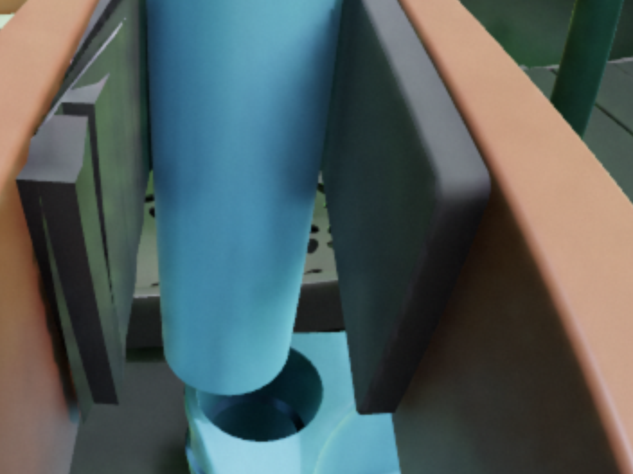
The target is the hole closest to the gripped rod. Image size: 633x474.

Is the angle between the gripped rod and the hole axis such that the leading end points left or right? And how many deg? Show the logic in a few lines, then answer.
Leading end at (225, 351)
30 mm back along its center line: (235, 182)
If it were straight, that would be at (234, 192)
The difference has a component of 0.3 px left
At about 8.9 px/mm, that's 0.3 / 8.9 = 0.0 mm
Its top leans asin(0.0 / 30) = 0° that way
Answer: 0 degrees

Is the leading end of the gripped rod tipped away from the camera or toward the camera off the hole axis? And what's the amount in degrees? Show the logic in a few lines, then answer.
Leading end at (225, 351)
30 mm back along its center line: (235, 182)
If it were straight, that would be at (234, 192)
The difference has a component of 10.3 px away from the camera
At about 5.51 px/mm, that's 10.3 / 5.51 = 1.9 mm
Its top leans asin(1.9 / 30) = 4° that way, so its leading end points toward the camera
Answer: Toward, 4 degrees

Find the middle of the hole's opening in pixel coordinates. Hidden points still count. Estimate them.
(259, 387)

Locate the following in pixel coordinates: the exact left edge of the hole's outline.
(196, 381)

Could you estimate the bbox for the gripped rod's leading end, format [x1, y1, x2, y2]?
[164, 308, 287, 399]

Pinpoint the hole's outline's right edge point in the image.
(322, 390)

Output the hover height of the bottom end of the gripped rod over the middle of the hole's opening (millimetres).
9.7 mm

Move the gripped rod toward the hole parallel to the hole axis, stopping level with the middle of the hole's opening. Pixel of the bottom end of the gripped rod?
(223, 386)
